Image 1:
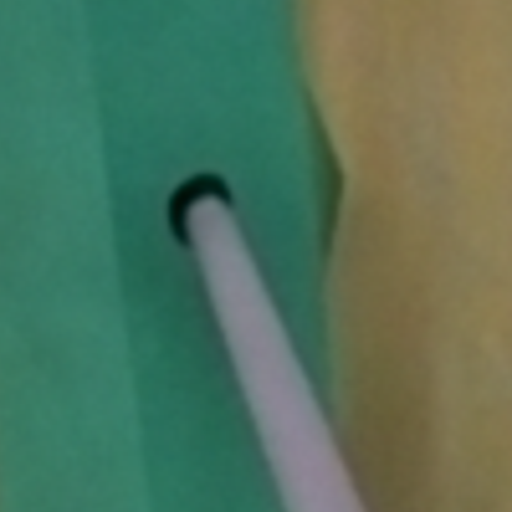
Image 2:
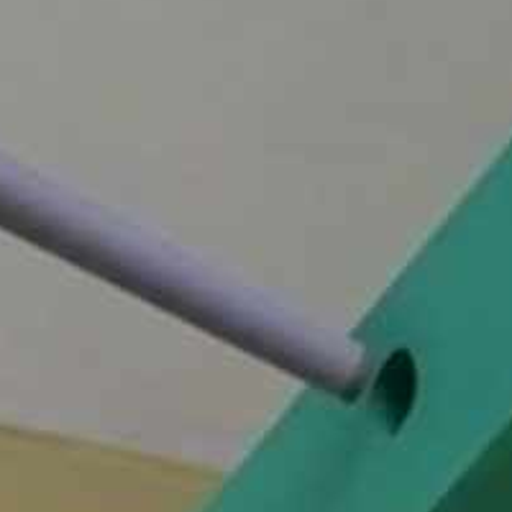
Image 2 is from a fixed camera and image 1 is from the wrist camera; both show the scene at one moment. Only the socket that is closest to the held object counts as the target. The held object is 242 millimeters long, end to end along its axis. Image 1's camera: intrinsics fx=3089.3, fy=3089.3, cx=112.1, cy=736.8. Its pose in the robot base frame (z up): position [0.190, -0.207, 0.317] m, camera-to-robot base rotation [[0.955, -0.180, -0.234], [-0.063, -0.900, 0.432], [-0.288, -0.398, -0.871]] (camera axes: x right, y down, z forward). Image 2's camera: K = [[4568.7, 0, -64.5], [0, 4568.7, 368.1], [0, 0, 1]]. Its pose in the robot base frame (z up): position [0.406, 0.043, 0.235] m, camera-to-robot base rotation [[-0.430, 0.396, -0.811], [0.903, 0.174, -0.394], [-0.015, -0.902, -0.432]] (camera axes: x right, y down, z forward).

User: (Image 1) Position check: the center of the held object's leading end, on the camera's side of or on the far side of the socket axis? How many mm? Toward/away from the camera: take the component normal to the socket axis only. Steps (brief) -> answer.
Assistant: Image 1: leading end at x=206, y=216, socket at x=200, y=210
Image 2: leading end at x=365, y=380, socket at x=391, y=395
Let g be the gap along the axis, d the offset away from image 1's camera, and s the offset downward in image 1
s ≈ 0.2 mm
In image 1 it looks 0.7 mm out along the axis: 0.57 g + 0.82 d = 0.7
In image 2 it looks 2.0 mm out along the axis: 0.9 g - 0.03 d + 0.44 s = 2.0
Solving: g = 2.1 mm, d = -0.6 mm
Final answer: Camera's side, 0.6 mm
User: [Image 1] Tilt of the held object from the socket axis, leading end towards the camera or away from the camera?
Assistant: Away
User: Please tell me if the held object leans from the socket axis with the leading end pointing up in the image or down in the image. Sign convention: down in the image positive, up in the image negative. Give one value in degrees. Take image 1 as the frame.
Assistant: -17
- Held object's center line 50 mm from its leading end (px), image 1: x=322, y=504
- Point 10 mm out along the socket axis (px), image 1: x=260, y=240
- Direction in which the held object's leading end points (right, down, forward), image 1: [-0.14, -0.56, 0.82]
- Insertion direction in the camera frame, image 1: [-0.49, -0.39, 0.78]
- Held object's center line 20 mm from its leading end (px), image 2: x=103, y=243
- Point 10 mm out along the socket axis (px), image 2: x=262, y=360
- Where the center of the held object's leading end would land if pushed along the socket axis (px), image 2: x=392, y=387
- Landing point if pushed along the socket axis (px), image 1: x=194, y=210
